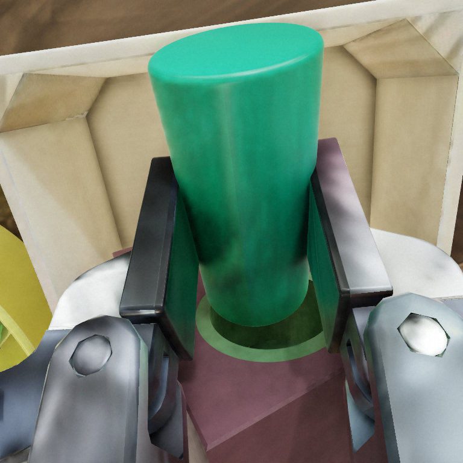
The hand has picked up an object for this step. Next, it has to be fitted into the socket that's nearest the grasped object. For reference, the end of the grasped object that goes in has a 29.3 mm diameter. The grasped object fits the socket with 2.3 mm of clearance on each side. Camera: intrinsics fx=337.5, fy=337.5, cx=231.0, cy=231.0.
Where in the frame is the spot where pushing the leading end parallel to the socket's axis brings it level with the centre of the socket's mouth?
[257, 297]

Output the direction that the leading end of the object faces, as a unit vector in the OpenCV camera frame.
[0.13, 0.73, 0.67]

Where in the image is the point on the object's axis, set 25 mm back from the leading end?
[247, 215]

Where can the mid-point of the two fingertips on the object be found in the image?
[247, 181]

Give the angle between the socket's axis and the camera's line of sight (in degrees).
54

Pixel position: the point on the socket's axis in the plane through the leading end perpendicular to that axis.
[268, 289]

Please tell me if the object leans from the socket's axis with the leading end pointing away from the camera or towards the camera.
away

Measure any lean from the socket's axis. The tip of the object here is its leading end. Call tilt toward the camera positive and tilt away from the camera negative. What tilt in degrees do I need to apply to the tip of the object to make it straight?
+19°

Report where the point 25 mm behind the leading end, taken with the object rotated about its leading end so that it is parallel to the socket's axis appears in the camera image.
[247, 198]

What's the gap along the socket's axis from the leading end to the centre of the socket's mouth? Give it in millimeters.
5.0 mm

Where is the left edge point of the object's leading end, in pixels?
[205, 287]

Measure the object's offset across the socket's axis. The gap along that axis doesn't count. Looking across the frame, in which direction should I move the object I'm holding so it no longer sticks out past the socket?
To the right.

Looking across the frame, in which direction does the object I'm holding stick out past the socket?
To the left.

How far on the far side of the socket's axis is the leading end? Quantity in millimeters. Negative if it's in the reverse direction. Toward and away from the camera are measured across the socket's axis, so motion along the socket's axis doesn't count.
4.1

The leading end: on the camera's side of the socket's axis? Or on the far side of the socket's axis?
far side

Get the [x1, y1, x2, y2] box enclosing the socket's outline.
[209, 273, 333, 349]

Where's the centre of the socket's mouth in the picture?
[270, 305]

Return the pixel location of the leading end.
[256, 282]

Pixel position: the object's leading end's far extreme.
[253, 246]

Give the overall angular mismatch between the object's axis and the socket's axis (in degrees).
19
